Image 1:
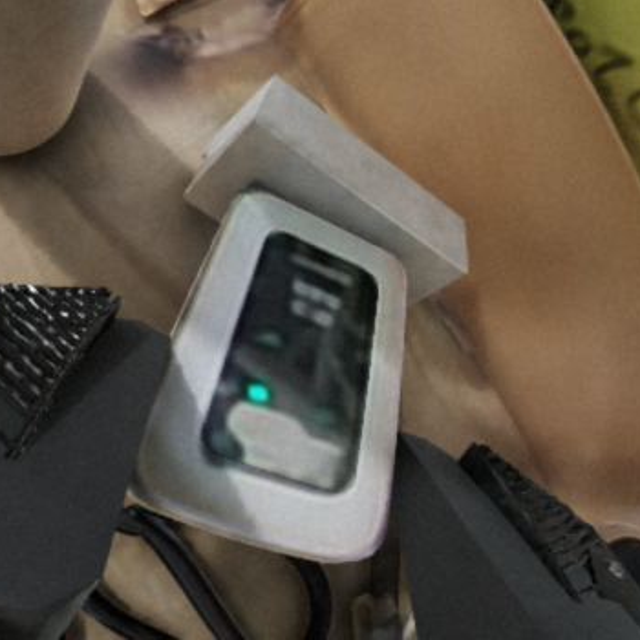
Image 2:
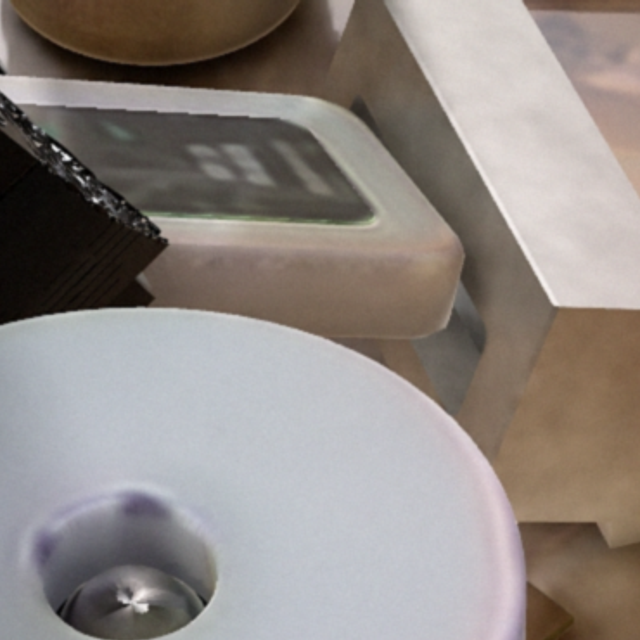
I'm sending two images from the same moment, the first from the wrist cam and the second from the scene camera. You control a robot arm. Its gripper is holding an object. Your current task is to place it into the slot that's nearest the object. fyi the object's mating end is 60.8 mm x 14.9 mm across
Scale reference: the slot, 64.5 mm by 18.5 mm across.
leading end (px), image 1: (320, 232)
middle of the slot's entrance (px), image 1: (317, 244)
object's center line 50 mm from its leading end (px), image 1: (288, 365)
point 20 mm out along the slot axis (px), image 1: (306, 291)
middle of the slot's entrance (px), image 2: (404, 253)
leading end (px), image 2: (405, 214)
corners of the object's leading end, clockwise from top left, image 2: (358, 108), (476, 248), (454, 327), (338, 183)
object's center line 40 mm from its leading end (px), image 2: (180, 203)
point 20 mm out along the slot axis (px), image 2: (293, 249)
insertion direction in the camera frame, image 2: [0.89, 0.02, 0.45]
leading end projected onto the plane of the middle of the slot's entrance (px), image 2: (408, 214)
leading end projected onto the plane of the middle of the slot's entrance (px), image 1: (320, 231)
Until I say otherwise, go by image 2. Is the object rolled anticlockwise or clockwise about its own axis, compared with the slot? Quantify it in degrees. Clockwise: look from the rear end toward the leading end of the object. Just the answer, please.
anticlockwise, 11°
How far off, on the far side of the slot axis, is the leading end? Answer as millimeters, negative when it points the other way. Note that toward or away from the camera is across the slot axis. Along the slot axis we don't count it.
-1
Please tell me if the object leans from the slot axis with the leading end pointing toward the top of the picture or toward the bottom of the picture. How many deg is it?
0°
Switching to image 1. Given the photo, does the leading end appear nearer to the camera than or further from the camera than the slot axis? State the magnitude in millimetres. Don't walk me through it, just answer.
nearer, 6 mm
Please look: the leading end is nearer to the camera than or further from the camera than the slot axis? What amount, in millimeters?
nearer, 6 mm
